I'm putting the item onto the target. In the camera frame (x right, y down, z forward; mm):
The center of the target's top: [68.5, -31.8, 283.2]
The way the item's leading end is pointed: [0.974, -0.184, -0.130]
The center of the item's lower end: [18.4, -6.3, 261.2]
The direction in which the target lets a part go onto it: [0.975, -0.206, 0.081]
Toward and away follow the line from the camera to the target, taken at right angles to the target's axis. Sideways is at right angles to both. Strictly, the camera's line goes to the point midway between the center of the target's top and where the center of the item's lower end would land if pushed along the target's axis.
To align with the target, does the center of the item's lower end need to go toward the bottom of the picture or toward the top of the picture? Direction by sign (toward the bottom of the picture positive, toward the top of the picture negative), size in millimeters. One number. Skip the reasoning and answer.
-14.0

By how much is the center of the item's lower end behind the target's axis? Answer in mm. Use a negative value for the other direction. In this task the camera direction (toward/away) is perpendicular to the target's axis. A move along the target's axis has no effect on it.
-18.0

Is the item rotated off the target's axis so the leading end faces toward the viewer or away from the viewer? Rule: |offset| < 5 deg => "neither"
Toward
